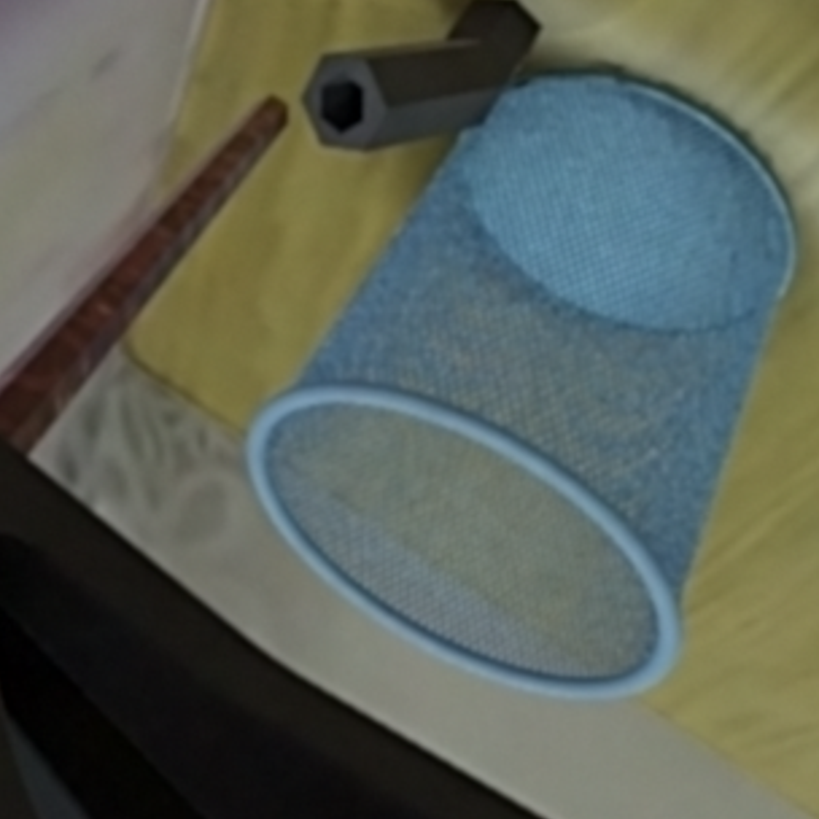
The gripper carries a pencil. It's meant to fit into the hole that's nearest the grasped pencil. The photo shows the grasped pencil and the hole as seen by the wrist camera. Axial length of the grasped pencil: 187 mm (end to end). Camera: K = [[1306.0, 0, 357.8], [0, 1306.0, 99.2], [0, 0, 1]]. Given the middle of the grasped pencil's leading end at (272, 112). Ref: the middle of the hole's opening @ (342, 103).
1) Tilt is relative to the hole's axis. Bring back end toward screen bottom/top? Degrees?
Toward screen top, 12°
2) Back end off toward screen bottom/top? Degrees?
Toward screen bottom, 12°
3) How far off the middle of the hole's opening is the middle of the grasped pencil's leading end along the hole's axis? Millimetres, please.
17.5 mm
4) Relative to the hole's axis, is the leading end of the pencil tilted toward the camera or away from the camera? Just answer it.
away
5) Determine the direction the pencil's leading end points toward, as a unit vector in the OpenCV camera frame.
[0.15, -0.24, 0.96]
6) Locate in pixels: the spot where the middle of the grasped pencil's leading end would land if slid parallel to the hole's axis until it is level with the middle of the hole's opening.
(330, 102)
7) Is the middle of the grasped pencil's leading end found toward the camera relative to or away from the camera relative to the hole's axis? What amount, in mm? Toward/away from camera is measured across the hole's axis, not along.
2.7 mm away
